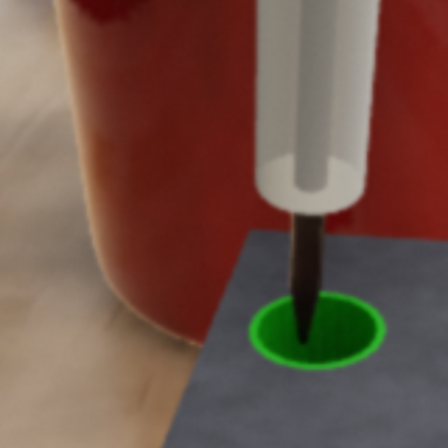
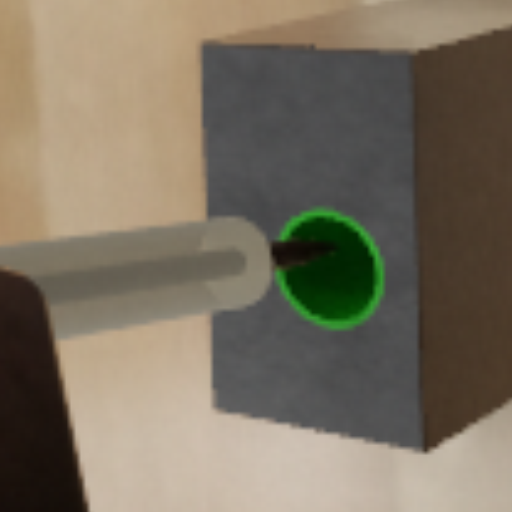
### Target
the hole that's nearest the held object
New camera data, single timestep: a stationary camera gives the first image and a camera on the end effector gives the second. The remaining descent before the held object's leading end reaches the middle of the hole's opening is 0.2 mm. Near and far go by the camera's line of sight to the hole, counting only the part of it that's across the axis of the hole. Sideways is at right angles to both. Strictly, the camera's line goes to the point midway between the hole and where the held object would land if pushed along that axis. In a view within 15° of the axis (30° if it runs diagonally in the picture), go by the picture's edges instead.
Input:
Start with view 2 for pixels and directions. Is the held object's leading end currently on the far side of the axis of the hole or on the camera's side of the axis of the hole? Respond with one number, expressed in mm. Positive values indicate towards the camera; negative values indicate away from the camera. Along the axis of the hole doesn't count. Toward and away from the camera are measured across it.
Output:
+1.8
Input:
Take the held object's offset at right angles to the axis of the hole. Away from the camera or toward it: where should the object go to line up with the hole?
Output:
Away from it
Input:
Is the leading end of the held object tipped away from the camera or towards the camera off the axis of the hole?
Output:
towards
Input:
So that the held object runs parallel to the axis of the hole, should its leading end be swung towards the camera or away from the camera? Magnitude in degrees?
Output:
2° away
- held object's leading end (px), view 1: [302, 341]
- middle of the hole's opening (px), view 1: [317, 328]
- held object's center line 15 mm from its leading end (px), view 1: [310, 194]
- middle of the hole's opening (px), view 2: [328, 269]
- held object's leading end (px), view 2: [334, 246]
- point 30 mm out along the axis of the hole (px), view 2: [154, 342]
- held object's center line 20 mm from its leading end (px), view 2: [207, 265]
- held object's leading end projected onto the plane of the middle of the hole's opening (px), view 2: [335, 246]
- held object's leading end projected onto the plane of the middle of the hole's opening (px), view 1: [302, 343]
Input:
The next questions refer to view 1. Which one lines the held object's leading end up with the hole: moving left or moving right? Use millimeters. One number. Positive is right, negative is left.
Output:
+1.3
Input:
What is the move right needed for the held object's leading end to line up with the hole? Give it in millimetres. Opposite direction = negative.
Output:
+1.3
